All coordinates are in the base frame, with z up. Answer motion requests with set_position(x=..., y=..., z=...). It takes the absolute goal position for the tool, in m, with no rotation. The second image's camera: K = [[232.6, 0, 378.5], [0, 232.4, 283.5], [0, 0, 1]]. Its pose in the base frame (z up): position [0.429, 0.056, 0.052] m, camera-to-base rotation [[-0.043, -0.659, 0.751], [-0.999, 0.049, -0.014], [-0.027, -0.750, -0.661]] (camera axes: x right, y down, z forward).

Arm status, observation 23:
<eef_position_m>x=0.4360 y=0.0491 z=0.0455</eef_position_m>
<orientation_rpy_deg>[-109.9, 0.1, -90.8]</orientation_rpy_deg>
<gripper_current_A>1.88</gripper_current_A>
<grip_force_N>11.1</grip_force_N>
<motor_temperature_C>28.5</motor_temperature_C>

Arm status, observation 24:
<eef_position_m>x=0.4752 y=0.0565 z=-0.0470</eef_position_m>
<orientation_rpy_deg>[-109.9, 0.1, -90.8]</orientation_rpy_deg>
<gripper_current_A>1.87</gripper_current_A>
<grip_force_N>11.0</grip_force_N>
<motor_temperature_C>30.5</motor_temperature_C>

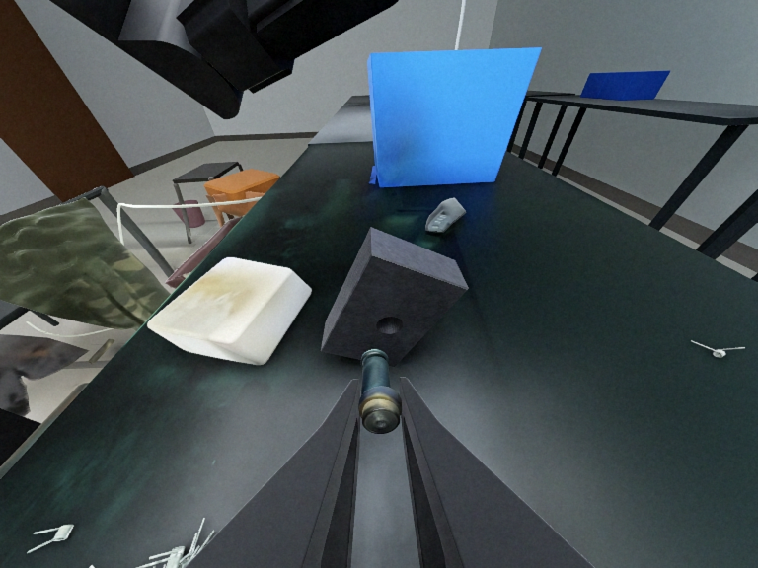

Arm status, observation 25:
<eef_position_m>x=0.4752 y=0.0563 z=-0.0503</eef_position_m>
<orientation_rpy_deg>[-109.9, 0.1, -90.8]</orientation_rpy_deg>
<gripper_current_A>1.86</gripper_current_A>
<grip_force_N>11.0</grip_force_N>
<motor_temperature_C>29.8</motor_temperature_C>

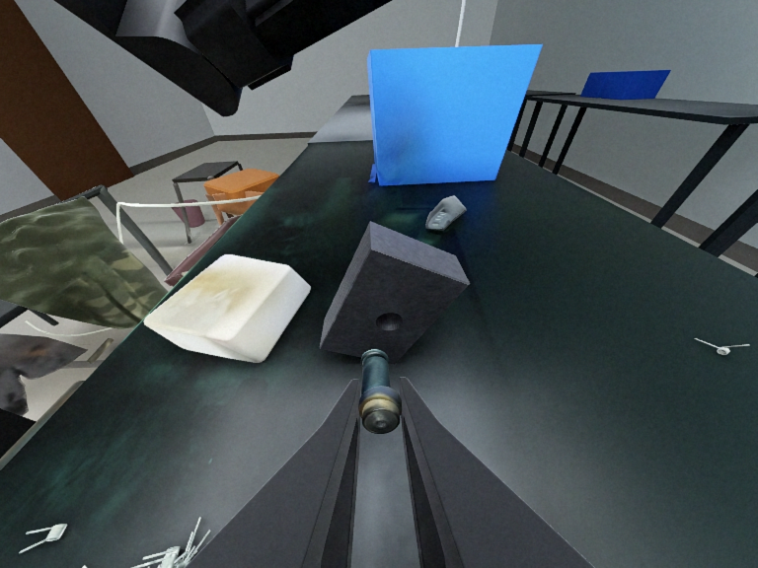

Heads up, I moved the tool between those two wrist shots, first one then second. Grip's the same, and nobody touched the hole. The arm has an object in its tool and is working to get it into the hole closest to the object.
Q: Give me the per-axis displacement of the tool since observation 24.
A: x=0.0000 y=-0.0002 z=-0.0033
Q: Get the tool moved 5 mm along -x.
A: set_position(x=0.4702, y=0.0563, z=-0.0503)
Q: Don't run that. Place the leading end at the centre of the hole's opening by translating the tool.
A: set_position(x=0.4974, y=0.0468, z=-0.0477)
